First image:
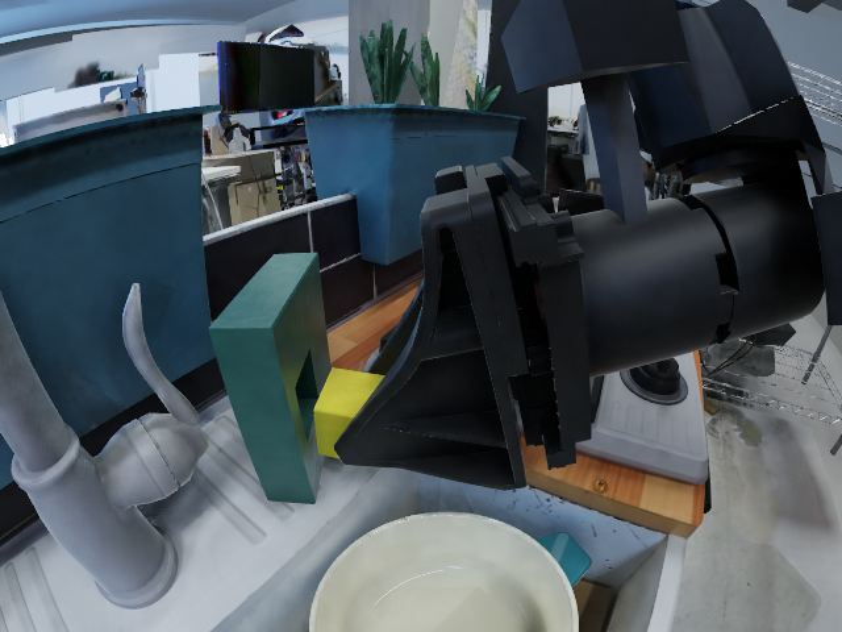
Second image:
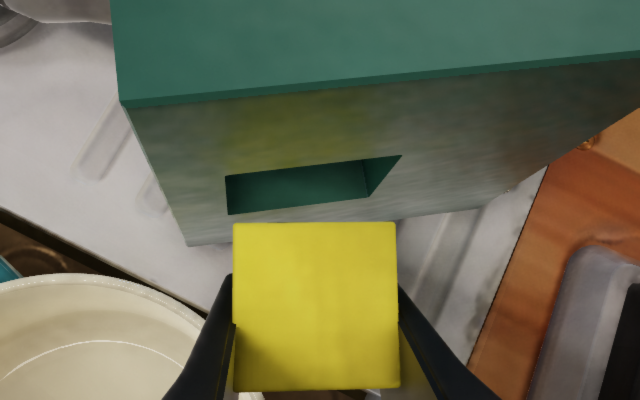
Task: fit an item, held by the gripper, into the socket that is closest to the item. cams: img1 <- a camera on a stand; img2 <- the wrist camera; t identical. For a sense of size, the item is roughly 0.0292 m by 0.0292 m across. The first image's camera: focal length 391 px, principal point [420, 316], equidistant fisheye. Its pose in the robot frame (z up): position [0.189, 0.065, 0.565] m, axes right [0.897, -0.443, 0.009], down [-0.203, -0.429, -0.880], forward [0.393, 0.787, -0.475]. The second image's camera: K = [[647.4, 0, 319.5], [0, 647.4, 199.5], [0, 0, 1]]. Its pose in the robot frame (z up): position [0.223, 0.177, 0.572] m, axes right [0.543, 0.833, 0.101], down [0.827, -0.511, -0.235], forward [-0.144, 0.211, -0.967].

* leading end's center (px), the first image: [324, 411]
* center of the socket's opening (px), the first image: [308, 394]
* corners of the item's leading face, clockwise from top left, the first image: [332, 366], [334, 411], [318, 455], [312, 409]
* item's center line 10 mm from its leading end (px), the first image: [346, 414]
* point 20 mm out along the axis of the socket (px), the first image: [352, 395]
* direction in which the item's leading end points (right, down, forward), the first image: [-0.99, -0.13, 0.03]
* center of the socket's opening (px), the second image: [306, 188]
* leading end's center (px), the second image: [310, 229]
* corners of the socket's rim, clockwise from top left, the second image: [224, 175], [403, 154], [368, 197], [227, 215]
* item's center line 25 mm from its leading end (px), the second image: [311, 357]
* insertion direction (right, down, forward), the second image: [-0.16, -0.96, 0.22]
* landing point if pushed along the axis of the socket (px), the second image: [305, 200]
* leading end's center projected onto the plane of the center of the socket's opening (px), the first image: [311, 410]

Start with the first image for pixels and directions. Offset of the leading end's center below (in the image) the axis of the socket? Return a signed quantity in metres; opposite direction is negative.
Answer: 0.0073

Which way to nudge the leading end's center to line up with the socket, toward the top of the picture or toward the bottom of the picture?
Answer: up

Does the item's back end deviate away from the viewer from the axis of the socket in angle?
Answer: no

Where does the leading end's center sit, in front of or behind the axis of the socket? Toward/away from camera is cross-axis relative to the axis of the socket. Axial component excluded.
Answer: behind

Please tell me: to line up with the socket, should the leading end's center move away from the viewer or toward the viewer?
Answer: toward

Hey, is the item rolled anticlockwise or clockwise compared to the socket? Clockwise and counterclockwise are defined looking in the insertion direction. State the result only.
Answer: anticlockwise

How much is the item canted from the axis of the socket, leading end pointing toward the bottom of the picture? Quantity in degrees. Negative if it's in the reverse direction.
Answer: -9

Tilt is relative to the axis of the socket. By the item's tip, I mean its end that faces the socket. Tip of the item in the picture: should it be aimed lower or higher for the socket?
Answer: lower
